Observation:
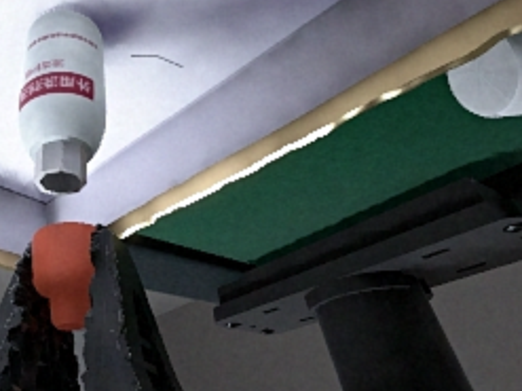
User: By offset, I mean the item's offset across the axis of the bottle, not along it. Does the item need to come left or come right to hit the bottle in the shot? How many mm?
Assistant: Left, 2 mm

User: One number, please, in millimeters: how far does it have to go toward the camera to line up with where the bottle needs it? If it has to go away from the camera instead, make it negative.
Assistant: +5 mm

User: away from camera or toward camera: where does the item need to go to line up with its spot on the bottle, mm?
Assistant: toward camera, 5 mm

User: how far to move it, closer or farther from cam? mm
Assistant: closer, 5 mm
